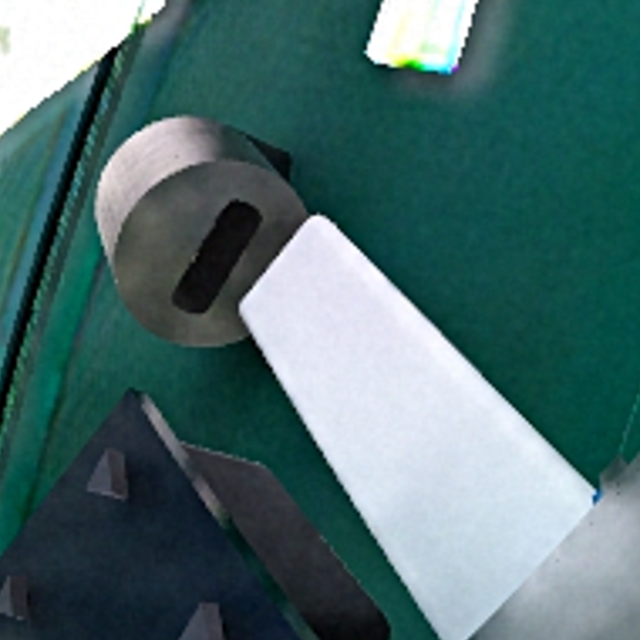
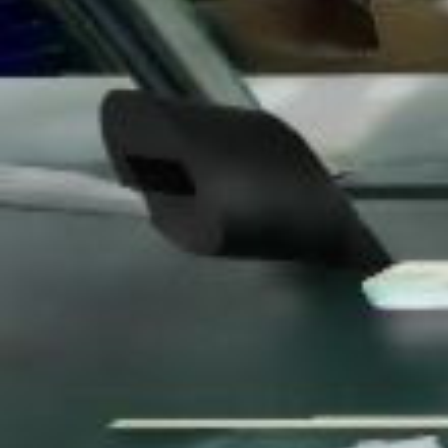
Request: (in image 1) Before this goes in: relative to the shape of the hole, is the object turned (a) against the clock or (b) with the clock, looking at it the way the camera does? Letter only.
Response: b
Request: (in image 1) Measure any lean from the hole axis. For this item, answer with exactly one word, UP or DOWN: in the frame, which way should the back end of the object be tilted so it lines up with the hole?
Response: DOWN
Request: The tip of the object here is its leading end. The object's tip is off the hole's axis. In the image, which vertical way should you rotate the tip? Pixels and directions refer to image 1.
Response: Up
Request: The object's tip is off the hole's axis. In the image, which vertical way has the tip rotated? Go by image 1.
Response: Down
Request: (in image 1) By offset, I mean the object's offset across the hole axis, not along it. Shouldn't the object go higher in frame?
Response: No
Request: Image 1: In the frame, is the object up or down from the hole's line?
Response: It's up from the line in the frame.
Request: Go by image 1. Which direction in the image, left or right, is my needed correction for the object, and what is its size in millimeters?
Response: Left, 16.9 mm
